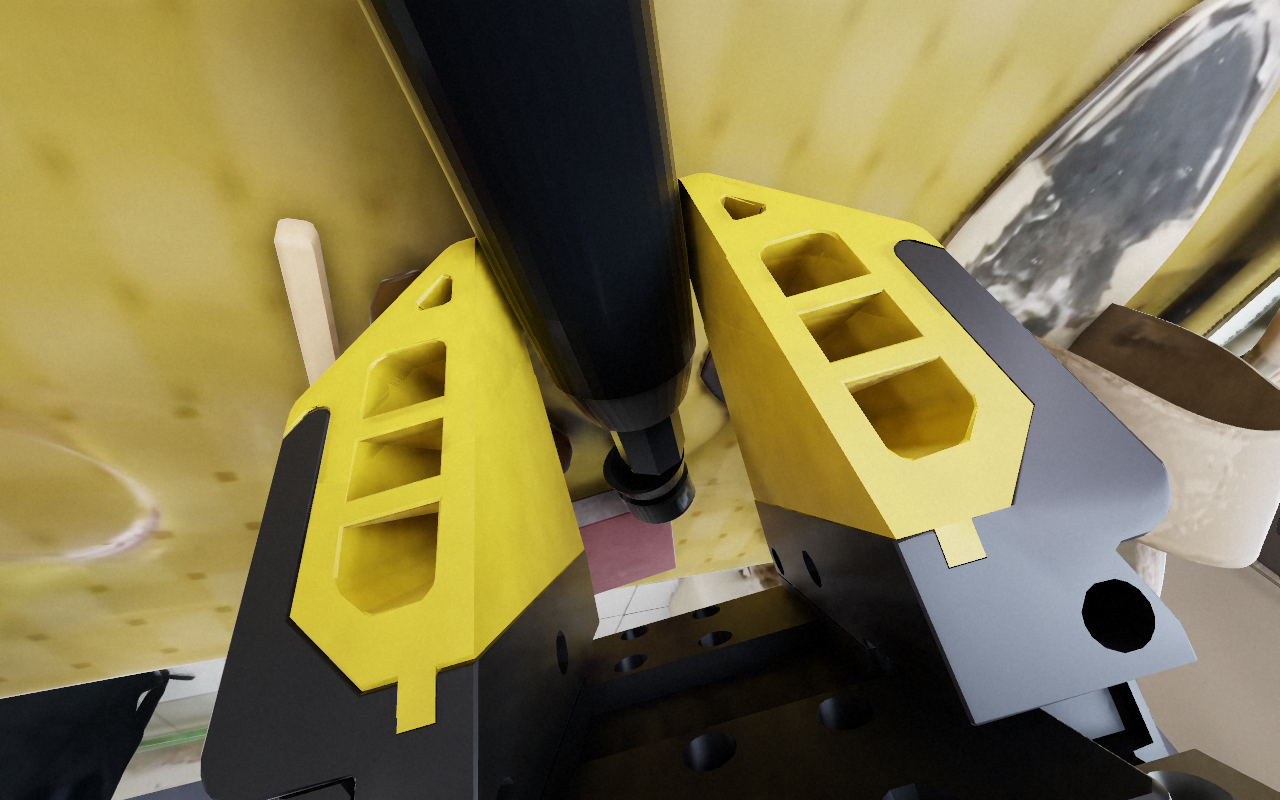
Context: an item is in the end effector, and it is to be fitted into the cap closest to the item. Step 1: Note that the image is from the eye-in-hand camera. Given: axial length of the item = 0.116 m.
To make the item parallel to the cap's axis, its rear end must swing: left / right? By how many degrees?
left, 4°
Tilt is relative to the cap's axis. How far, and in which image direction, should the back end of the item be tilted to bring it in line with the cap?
4° to the left
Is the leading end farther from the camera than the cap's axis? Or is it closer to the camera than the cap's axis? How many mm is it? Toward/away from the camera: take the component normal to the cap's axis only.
closer, 5 mm
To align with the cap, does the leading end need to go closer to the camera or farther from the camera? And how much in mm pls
farther, 5 mm
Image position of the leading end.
[652, 448]
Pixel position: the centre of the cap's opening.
[643, 459]
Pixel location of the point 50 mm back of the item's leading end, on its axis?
[609, 302]
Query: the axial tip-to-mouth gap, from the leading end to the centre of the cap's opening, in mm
10 mm
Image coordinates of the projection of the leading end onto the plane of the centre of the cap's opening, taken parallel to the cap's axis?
[661, 467]
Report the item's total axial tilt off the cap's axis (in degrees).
4°
